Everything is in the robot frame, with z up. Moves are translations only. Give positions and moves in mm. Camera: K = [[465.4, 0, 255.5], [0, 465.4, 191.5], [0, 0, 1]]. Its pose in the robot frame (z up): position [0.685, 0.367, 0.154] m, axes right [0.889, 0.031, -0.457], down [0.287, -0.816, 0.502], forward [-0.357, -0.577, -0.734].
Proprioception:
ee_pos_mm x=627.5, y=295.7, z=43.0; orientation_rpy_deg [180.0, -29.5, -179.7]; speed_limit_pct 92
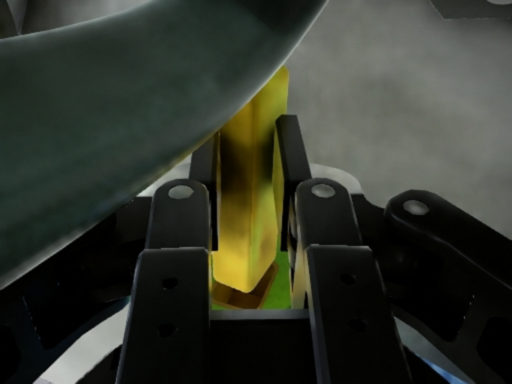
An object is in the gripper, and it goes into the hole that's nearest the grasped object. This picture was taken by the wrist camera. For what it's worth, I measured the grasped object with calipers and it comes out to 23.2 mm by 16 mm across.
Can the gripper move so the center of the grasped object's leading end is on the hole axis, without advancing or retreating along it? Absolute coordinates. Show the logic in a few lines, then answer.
Now at x=627.5, y=295.7, z=43.0
Move by x=-1.6, y=0.0, z=-2.5
x: 627.5 - 1.6 = 625.9
y: 295.7 + 0.0 = 295.7
z: 43.0 - 2.5 = 40.5
Final answer: x=625.9, y=295.7, z=40.5
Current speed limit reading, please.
92%
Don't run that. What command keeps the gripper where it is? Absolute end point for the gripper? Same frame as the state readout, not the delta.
x=627.5, y=295.7, z=43.0
